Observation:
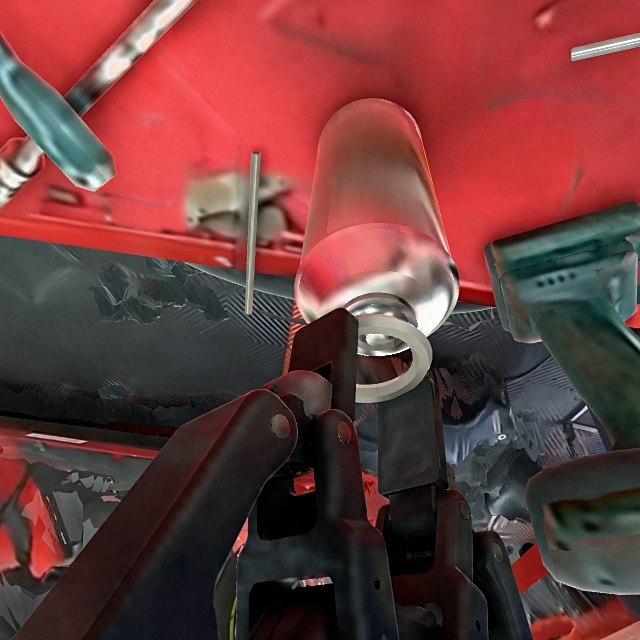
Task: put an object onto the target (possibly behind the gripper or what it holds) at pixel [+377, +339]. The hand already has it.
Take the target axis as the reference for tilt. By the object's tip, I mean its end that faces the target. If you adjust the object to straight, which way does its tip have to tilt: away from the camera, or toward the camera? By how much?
Away from the camera, 2 degrees

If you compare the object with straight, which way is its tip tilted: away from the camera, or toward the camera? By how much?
Toward the camera, 2 degrees

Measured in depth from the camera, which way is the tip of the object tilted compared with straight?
Toward the camera

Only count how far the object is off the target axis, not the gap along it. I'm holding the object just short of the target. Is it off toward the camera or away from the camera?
It's off toward the camera.

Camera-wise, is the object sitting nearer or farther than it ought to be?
nearer

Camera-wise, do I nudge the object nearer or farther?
farther

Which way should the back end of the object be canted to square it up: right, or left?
It should be canted left.

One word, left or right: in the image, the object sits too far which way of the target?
left

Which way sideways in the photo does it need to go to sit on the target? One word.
right

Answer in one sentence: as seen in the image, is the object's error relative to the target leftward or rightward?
Its error is leftward.
